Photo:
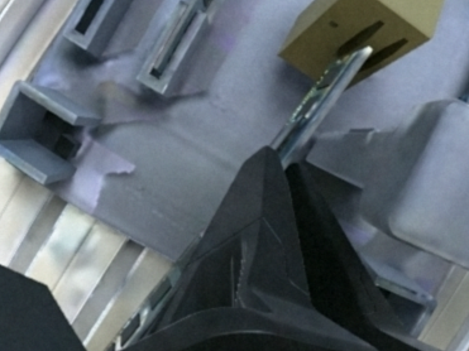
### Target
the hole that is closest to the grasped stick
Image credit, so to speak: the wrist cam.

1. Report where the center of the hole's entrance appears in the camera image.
(356, 40)
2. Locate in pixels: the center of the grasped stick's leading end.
(349, 57)
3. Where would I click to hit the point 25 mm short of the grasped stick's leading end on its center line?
(304, 115)
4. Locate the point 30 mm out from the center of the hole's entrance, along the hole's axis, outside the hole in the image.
(323, 114)
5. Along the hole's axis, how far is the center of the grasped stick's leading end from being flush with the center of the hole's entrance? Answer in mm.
6.9 mm
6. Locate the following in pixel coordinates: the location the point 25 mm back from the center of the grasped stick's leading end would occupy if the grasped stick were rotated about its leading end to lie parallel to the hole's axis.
(321, 120)
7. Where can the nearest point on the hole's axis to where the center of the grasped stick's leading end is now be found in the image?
(349, 56)
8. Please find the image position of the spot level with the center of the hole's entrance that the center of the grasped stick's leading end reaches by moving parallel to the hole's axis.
(356, 41)
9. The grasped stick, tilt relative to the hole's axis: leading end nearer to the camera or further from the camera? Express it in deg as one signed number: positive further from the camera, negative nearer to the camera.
-9.2
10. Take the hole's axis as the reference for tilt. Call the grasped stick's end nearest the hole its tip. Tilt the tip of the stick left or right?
Left
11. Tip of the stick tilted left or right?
Right
